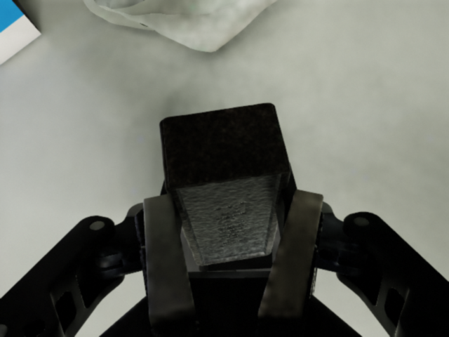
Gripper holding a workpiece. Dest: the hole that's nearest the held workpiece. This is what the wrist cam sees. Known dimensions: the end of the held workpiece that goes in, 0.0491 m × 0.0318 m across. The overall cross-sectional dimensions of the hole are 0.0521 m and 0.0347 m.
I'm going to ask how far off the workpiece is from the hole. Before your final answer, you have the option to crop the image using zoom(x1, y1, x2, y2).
zoom(60, 60, 330, 330)
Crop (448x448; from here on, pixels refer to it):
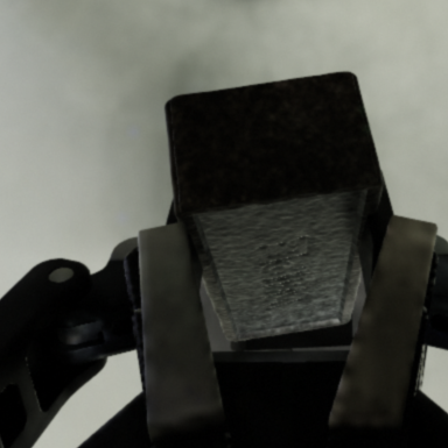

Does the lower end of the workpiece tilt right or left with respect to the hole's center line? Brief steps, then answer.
Lower end at [283, 295]
50 mm back along its center line: [279, 251]
If it were straight, that would be at [255, 253]
The difference has a component of 23.1 px right
At about 2.93 px/mm, that's 23.1 / 2.93 = 7.9 mm
Its rear end leans asin(7.9 / 50) = 9° that way, so its lower end points left
Final answer: left

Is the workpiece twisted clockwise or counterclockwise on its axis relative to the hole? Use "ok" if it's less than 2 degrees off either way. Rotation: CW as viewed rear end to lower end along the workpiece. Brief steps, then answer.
Across its lower end, its midline runs from [227, 304] to [339, 286]
Matched to the hole, that would run from [226, 296] to [340, 294]
So it's rolled about 8° counterclockwise
Final answer: counterclockwise

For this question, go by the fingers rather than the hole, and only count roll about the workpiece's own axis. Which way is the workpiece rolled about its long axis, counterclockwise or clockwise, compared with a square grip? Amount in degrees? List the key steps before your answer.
Across its lower end, its midline runs from [227, 304] to [339, 286]
Square in the fingers, that would run from [226, 296] to [340, 294]
So it's rolled about 8° counterclockwise
Final answer: counterclockwise, 8 degrees

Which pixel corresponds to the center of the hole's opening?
[290, 307]

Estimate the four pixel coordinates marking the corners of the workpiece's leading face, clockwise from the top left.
[222, 267], [331, 250], [346, 325], [231, 343]

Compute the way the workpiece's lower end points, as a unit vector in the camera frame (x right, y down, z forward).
[0.04, 0.45, 0.89]

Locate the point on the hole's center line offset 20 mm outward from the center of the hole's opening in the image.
[281, 294]

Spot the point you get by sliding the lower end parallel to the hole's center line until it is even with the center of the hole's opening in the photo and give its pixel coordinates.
[291, 307]
